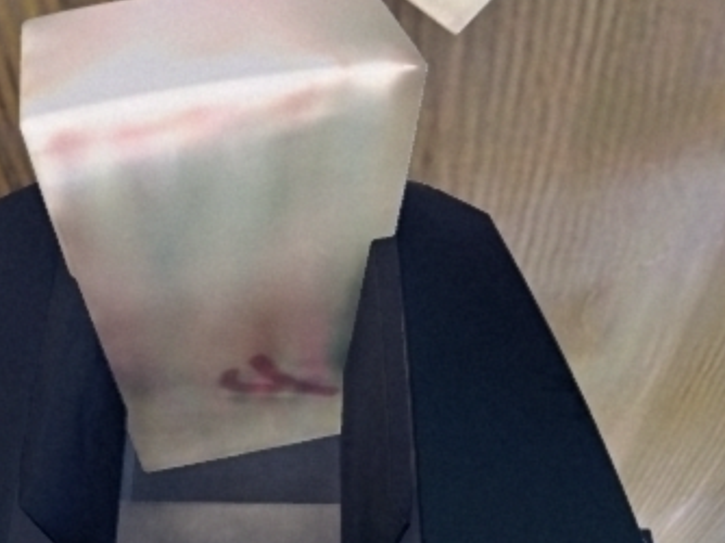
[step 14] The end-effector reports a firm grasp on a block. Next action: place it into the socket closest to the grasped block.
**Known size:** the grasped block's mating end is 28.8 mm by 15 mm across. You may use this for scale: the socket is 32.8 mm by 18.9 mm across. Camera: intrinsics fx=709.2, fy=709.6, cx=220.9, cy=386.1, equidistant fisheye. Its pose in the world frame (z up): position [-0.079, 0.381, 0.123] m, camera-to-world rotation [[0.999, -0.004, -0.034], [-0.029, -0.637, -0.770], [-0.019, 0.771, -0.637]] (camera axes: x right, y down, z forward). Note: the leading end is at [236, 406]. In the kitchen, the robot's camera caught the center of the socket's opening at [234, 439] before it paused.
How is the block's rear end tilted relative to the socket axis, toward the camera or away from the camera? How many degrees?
2 degrees away
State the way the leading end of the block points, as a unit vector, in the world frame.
[0.02, -0.98, -0.18]
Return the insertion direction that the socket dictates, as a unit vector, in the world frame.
[0.00, -0.98, -0.21]
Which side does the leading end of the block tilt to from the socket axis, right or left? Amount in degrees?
1 degree right
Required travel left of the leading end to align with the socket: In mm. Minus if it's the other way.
+0.4
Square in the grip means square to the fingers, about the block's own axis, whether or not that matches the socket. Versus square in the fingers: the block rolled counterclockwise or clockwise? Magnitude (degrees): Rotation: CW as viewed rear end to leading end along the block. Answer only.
14 degrees counterclockwise
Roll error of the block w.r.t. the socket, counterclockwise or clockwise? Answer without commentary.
counterclockwise
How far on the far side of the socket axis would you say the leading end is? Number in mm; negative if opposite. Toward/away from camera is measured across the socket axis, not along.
+4.0
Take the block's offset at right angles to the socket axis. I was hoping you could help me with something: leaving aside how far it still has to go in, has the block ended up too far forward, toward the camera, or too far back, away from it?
back
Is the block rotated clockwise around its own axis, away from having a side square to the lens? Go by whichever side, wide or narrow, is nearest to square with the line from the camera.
no
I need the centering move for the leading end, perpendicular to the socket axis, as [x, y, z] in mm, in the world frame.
[-0.3, -0.8, 3.9]
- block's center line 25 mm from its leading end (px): [230, 300]
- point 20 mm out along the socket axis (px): [232, 370]
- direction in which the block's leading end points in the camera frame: [0.05, 0.49, 0.87]
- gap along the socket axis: 2.2 mm
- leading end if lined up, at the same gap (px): [234, 432]
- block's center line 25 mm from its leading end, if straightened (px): [234, 306]
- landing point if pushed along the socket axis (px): [237, 413]
